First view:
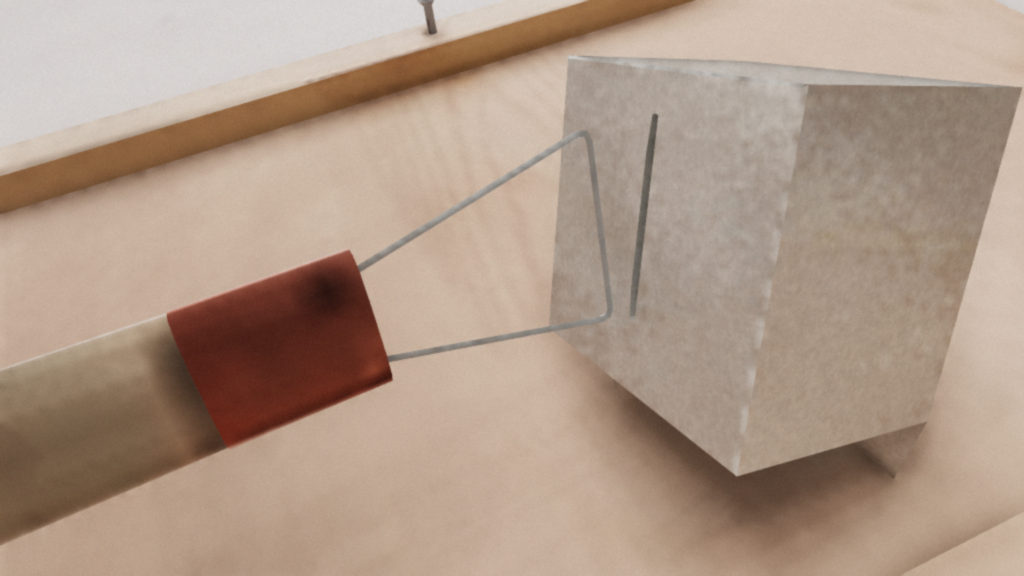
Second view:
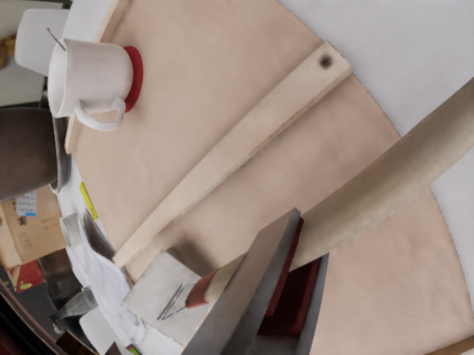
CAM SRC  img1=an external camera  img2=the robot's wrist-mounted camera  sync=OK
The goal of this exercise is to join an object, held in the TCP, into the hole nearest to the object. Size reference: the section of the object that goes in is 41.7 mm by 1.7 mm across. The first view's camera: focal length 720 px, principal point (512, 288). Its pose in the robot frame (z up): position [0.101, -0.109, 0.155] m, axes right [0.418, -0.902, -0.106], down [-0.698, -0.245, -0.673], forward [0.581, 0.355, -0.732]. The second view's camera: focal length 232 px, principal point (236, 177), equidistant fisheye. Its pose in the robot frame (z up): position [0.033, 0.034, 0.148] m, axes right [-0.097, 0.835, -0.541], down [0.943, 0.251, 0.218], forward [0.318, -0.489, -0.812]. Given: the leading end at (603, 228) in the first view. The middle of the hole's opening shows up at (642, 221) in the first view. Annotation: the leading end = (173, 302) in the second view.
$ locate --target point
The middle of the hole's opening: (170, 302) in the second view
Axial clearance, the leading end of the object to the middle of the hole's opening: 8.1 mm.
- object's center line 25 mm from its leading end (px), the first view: (490, 271)
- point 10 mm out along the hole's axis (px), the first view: (599, 224)
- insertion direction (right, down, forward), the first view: [0.90, -0.11, 0.42]
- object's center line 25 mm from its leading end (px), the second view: (183, 298)
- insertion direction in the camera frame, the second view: [-0.42, 0.43, 0.80]
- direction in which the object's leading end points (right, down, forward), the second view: [-0.54, 0.57, 0.62]
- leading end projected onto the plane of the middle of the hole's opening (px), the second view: (171, 301)
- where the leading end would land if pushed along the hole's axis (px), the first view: (637, 225)
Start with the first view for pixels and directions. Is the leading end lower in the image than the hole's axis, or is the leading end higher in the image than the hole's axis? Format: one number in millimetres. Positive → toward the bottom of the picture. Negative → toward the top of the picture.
+1
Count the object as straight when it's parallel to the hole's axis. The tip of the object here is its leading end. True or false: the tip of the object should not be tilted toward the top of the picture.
True
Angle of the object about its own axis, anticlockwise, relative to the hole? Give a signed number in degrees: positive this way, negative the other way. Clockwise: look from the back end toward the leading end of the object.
-3
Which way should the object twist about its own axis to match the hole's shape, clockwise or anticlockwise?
anticlockwise
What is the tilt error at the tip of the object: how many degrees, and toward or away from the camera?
6° toward the camera
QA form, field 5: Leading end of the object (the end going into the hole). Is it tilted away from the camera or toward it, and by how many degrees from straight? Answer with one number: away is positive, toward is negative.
-6°
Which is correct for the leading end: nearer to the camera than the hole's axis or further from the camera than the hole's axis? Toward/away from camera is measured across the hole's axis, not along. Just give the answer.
further
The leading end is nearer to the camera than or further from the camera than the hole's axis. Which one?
further
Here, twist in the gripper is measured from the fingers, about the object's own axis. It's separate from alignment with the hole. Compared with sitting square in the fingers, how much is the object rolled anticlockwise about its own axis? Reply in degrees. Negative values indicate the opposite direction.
-1
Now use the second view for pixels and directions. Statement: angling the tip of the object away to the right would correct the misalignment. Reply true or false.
true
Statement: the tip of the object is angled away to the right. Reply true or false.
false
